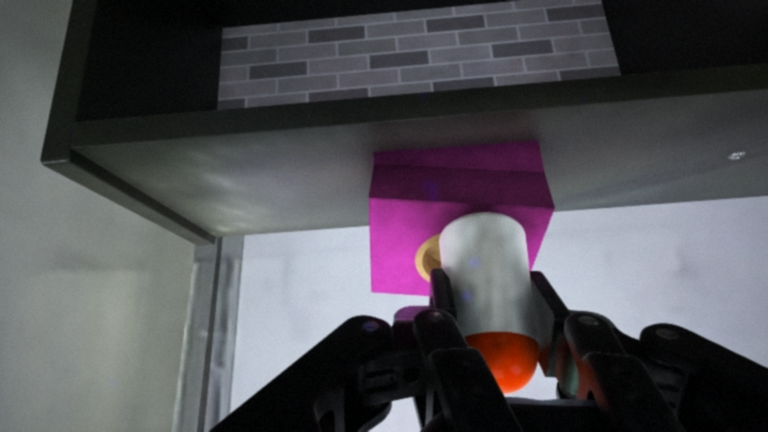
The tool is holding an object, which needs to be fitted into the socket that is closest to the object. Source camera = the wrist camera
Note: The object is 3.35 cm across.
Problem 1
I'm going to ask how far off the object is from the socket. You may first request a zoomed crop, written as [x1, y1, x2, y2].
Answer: [370, 62, 740, 432]
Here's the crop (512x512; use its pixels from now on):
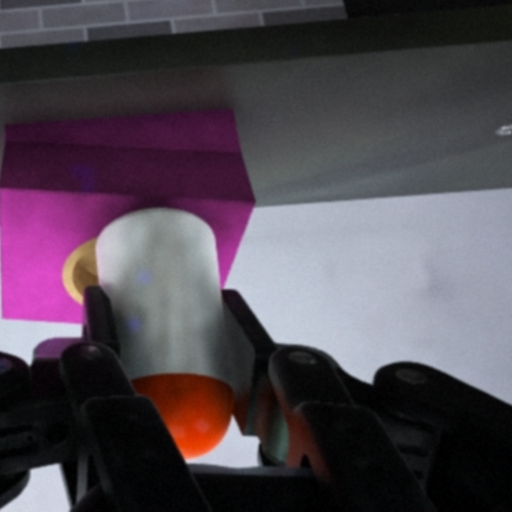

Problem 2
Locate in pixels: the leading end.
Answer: (153, 238)

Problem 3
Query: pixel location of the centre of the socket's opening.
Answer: (128, 277)

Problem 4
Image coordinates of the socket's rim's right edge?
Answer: (185, 273)

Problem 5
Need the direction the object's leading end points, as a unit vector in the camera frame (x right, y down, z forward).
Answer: [0.04, -0.80, 0.60]

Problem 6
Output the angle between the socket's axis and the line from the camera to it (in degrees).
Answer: 50°

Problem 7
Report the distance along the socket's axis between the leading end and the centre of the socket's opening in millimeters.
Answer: 6.6 mm

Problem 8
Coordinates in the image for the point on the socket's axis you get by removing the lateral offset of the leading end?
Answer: (129, 293)

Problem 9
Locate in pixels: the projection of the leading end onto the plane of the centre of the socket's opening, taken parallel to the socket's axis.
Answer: (151, 222)

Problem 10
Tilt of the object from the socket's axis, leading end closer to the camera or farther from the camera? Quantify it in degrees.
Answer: Closer, 9°

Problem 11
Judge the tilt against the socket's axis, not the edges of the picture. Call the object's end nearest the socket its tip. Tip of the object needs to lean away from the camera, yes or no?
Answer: Yes

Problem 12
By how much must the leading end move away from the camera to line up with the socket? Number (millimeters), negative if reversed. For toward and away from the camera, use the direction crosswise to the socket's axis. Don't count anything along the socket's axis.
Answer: +24.5

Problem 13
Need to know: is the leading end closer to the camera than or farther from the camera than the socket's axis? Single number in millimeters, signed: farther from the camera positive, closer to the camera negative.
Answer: -24.5

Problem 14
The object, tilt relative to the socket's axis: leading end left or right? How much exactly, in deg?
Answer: 0°

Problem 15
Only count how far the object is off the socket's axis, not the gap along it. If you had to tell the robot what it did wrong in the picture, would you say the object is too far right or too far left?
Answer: I'd say it's too far right.
